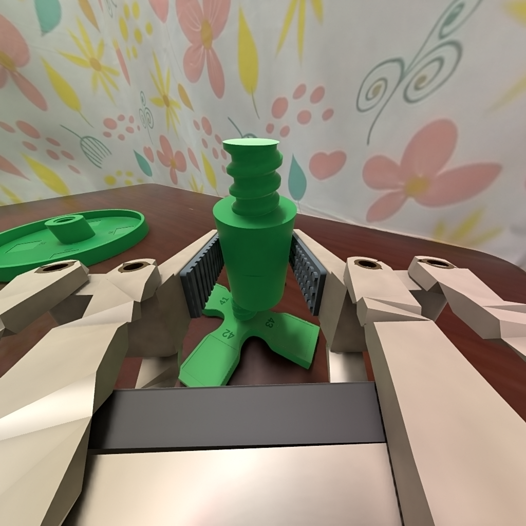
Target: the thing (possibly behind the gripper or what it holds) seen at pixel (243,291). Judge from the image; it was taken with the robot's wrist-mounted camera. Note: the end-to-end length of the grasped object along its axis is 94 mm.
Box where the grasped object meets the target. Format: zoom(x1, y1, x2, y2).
zoom(180, 180, 350, 350)
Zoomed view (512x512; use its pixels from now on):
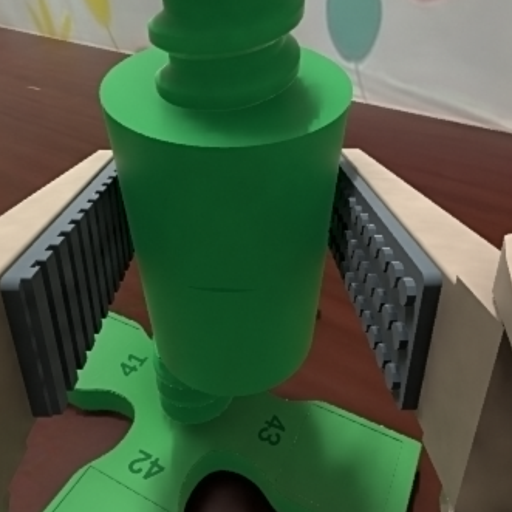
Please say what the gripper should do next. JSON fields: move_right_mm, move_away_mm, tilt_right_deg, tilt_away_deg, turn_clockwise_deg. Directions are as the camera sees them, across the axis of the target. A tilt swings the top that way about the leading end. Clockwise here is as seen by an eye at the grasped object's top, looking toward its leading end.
{"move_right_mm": -11.9, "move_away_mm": 3.4, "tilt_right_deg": 1, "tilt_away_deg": 6, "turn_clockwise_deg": 0}
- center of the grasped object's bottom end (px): [234, 324]
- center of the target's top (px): [191, 336]
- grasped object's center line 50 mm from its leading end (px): [229, 166]
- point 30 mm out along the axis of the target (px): [182, 251]
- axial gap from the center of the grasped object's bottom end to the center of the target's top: 0.7 cm
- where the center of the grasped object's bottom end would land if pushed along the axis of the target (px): [234, 342]
